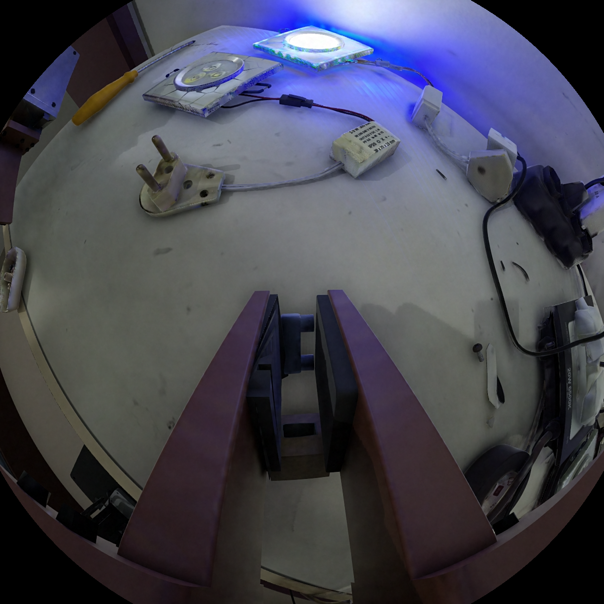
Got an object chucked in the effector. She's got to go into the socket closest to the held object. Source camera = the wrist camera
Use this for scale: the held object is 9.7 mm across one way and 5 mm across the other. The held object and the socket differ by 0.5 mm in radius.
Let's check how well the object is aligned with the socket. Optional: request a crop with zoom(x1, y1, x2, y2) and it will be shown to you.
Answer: zoom(180, 250, 390, 460)
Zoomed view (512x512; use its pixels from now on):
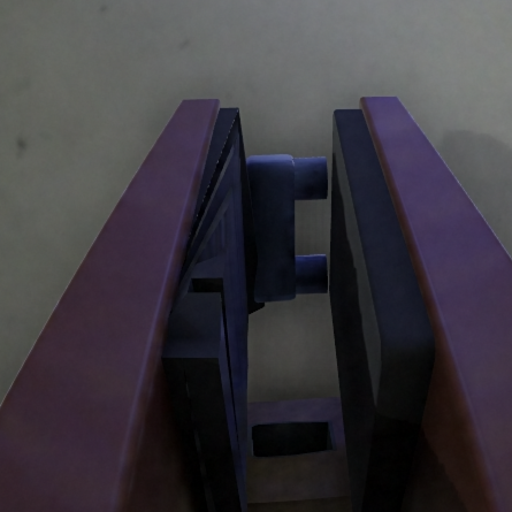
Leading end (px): (288, 296)
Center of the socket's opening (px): (291, 438)
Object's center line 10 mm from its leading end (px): (286, 223)
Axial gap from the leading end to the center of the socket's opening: 18 mm
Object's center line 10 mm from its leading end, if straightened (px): (288, 227)
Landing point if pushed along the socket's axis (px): (288, 396)
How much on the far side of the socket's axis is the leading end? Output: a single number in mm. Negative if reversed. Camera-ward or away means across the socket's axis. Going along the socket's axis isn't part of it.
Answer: 8
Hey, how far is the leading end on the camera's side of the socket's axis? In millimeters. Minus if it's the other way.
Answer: -8
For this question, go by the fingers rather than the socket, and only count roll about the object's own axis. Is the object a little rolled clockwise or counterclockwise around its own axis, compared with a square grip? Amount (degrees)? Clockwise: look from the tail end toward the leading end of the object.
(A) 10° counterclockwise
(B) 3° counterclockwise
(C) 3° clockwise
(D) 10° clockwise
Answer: B
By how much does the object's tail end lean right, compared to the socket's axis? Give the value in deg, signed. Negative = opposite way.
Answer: -1
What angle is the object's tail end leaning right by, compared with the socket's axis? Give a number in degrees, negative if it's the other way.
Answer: -1
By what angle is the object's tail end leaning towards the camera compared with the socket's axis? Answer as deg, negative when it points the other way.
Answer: -7
